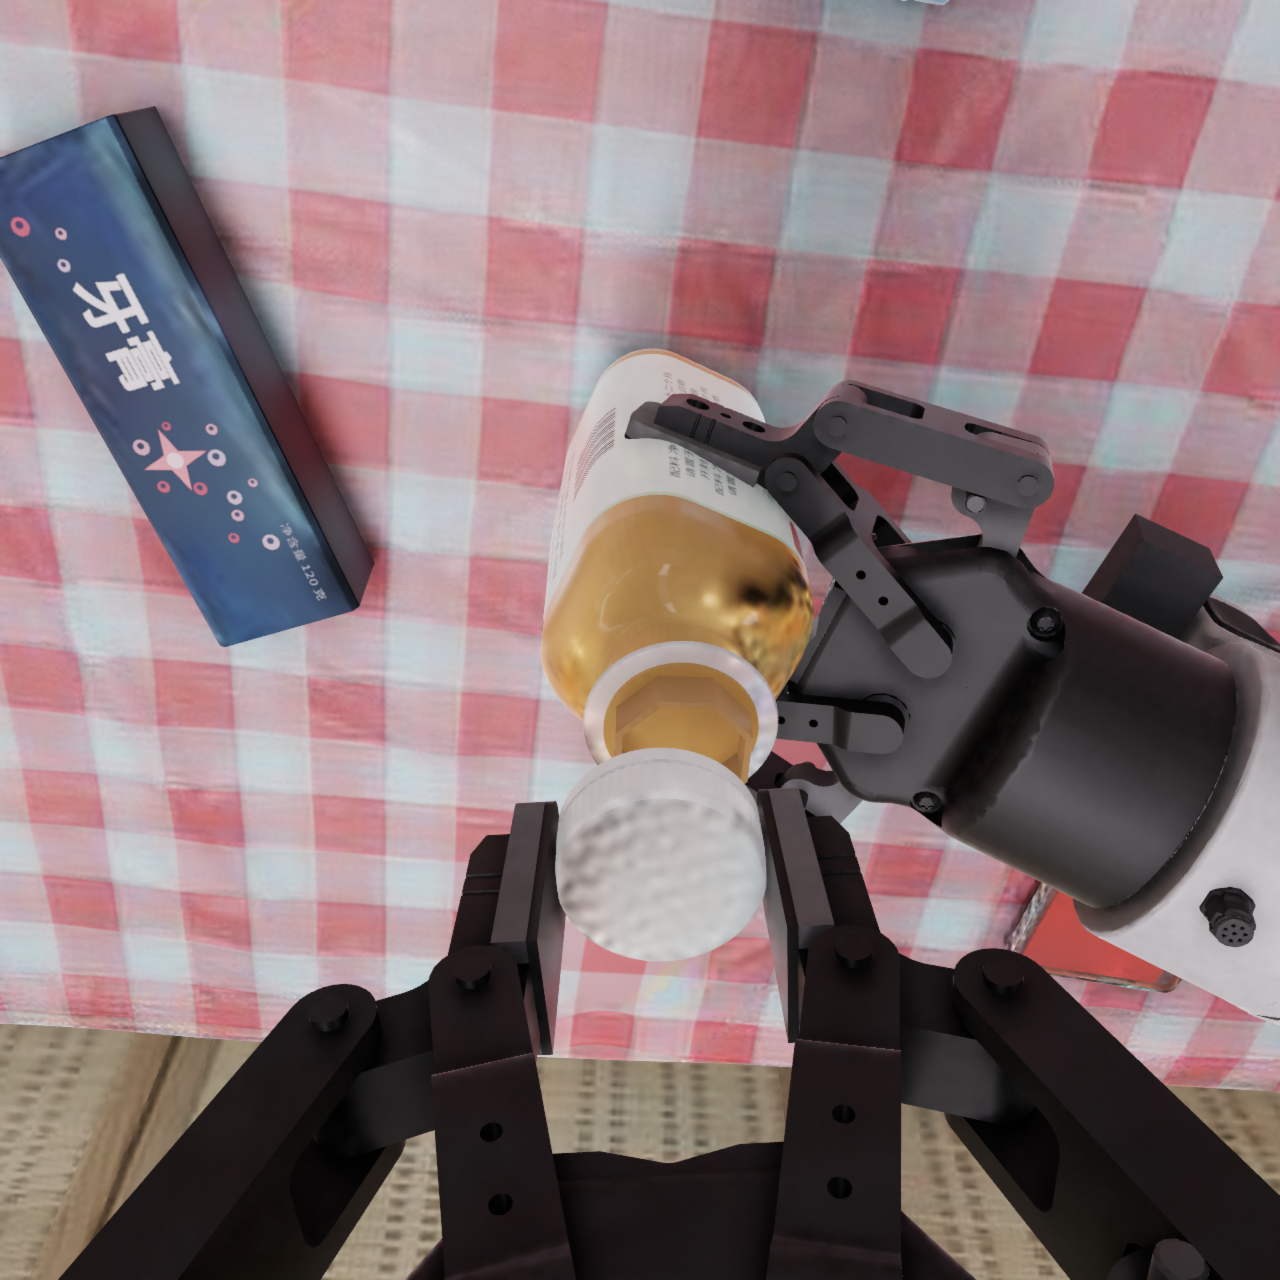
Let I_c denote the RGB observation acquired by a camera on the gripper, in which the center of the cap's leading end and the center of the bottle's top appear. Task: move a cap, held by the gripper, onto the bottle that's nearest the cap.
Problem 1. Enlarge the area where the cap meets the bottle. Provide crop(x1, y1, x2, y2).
crop(430, 500, 930, 1000)
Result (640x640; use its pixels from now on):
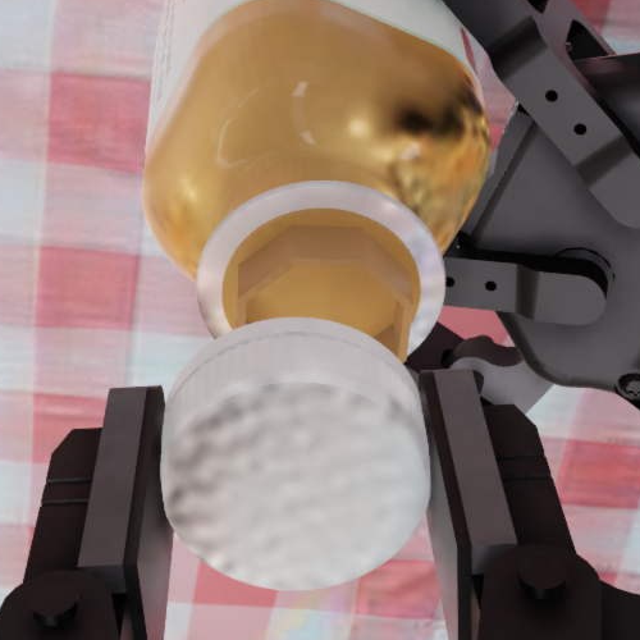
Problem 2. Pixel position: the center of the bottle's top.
[323, 330]
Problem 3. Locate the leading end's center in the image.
[293, 427]
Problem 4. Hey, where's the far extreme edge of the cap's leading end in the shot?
[298, 530]
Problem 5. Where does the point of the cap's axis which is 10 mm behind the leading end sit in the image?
[295, 473]
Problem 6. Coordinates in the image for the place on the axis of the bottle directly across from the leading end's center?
[331, 489]
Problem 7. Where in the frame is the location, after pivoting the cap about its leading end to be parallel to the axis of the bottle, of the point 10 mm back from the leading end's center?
[294, 479]
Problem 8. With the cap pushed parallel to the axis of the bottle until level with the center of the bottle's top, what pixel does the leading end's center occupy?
[290, 273]
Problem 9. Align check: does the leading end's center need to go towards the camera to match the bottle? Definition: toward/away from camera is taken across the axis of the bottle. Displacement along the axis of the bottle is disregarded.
no
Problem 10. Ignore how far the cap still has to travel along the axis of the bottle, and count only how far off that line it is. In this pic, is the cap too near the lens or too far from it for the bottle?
Too near
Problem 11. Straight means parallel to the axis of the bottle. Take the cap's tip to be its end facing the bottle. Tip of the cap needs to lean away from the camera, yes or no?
No
